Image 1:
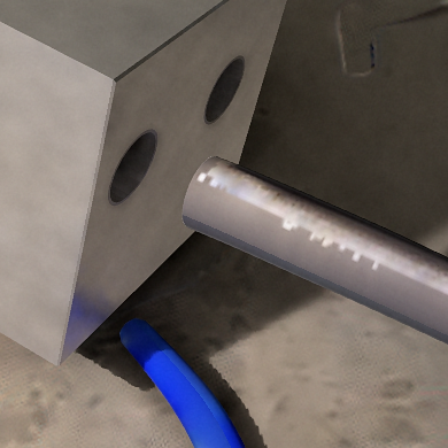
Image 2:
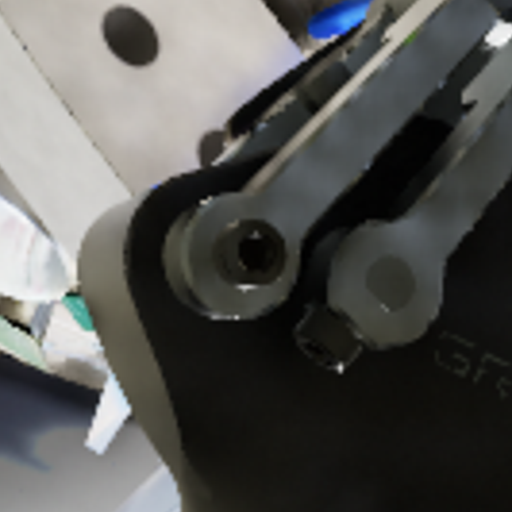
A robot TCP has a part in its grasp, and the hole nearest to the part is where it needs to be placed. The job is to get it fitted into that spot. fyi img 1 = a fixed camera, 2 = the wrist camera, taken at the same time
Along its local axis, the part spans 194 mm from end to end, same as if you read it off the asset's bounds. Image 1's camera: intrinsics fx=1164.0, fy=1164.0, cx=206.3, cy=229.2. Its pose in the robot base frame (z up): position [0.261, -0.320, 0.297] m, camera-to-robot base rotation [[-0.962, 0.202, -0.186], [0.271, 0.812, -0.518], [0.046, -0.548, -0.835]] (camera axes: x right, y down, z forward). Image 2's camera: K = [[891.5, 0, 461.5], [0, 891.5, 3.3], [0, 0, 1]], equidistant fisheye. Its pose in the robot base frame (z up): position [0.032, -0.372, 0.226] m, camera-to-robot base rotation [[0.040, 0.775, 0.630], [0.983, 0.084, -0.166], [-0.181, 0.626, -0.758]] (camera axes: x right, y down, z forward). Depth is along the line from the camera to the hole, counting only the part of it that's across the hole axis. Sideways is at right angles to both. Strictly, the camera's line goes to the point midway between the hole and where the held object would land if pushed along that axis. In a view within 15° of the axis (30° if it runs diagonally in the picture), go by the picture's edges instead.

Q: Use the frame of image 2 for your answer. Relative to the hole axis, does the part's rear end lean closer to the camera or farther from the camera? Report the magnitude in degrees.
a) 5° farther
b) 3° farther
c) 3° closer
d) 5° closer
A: d

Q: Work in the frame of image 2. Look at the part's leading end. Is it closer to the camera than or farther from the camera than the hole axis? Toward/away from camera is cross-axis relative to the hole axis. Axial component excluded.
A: Closer

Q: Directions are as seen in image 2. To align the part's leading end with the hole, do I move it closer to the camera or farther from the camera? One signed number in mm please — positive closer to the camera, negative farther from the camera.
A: -2.7
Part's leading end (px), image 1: x=199, y=191
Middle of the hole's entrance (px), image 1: x=133, y=168
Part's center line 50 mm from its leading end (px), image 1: x=400, y=277
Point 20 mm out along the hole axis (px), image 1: x=205, y=206
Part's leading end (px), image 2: x=250, y=142
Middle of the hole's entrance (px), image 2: x=225, y=160
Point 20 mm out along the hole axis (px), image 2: x=262, y=136
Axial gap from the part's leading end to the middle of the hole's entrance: 17.3 mm
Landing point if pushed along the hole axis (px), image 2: x=219, y=163
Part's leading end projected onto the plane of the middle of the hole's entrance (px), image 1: x=136, y=157
